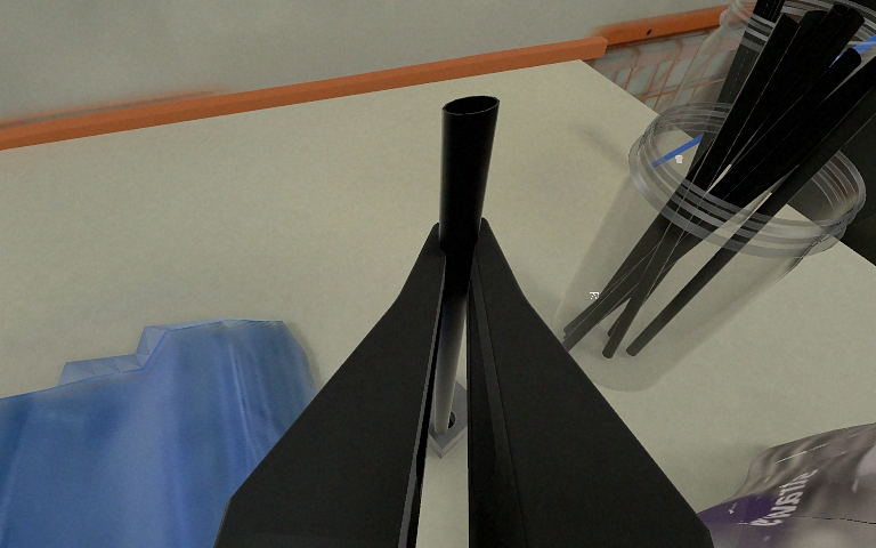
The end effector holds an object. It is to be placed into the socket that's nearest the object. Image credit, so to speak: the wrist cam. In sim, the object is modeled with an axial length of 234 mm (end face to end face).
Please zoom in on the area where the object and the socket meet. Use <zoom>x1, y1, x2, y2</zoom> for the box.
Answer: <zoom>340, 380, 460, 500</zoom>
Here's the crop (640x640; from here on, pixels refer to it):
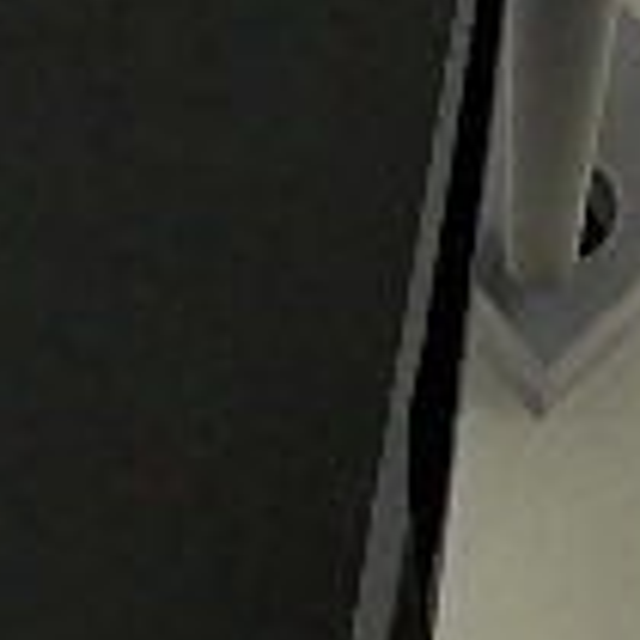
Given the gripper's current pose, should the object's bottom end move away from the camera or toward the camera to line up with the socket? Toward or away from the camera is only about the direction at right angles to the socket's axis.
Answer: away
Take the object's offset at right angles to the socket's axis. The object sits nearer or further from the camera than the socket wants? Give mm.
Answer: Nearer, 8 mm.
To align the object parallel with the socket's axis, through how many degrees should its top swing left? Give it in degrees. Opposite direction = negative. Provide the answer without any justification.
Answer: -1
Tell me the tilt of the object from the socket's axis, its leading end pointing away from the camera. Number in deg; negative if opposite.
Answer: +6
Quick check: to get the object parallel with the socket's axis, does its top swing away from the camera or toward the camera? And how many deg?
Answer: 6° away
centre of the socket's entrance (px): (565,206)
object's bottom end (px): (540,255)
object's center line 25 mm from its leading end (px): (545,206)
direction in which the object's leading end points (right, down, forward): [-0.01, 0.53, 0.85]
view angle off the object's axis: 12°
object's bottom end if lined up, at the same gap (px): (568,190)
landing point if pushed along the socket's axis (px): (538,270)
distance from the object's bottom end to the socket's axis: 9 mm
